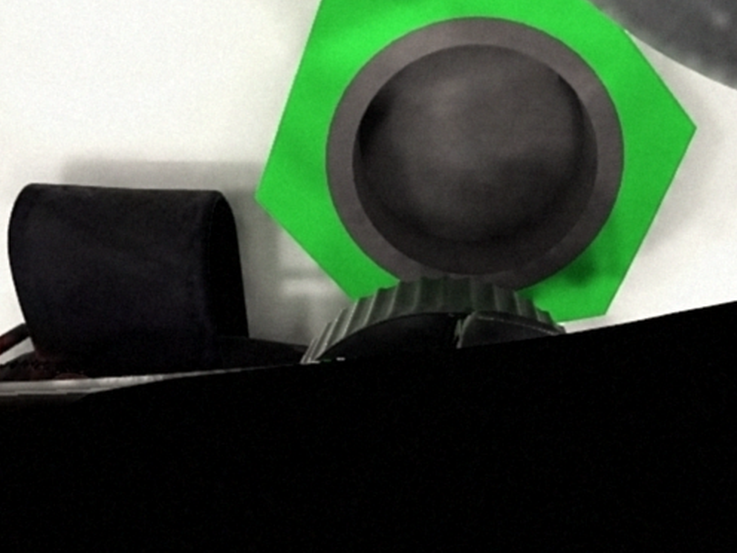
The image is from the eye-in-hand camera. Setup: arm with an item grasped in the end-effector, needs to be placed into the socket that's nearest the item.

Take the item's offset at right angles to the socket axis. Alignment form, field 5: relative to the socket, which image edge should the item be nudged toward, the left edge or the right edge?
Right edge
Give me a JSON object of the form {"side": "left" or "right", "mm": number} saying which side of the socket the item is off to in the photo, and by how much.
{"side": "left", "mm": 11.7}
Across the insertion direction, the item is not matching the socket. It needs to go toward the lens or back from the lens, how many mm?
Toward the lens, 32.9 mm.
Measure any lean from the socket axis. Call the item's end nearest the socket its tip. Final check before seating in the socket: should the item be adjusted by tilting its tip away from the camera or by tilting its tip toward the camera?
It should be adjusted by tilting its tip 9.0° toward the camera.
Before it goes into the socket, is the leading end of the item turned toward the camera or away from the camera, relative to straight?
away
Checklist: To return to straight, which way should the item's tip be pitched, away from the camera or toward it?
The tip should be pitched 9.0° toward the camera.
